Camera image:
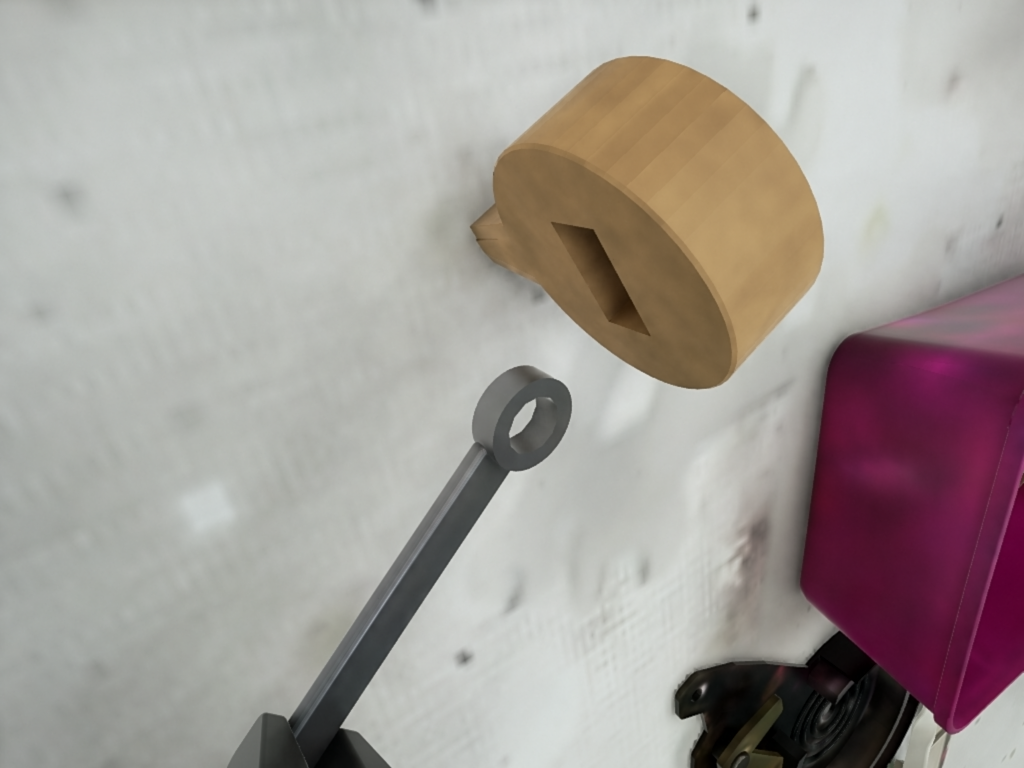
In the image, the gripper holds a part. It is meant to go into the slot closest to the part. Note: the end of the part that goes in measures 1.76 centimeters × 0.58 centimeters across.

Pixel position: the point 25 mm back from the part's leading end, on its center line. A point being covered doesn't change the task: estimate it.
x=471, y=497
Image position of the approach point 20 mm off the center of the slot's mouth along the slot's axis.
x=518, y=363
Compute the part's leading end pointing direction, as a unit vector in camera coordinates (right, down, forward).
[0.55, -0.84, 0.03]
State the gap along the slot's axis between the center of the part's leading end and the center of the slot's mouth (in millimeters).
15.8
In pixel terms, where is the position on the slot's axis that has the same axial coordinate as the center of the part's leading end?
x=536, y=345
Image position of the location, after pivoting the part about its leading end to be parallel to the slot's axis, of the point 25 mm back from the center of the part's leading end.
x=448, y=480
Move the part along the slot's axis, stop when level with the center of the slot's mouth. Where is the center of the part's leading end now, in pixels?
x=612, y=314
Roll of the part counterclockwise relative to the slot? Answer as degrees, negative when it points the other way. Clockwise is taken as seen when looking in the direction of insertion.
-11
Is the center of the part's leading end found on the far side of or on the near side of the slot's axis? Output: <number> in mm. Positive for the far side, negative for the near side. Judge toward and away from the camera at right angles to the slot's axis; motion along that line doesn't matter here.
7.6
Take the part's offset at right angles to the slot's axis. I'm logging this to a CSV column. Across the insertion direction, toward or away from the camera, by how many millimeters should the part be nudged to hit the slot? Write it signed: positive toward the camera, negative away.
7.6
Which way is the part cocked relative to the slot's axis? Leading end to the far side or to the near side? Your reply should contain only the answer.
near side
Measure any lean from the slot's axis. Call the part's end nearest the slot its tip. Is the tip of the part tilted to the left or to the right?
The tip is tilted to the left.
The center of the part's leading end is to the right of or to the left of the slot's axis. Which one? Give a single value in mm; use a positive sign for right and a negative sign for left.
5.4
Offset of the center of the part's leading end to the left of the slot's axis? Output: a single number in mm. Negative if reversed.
-5.4
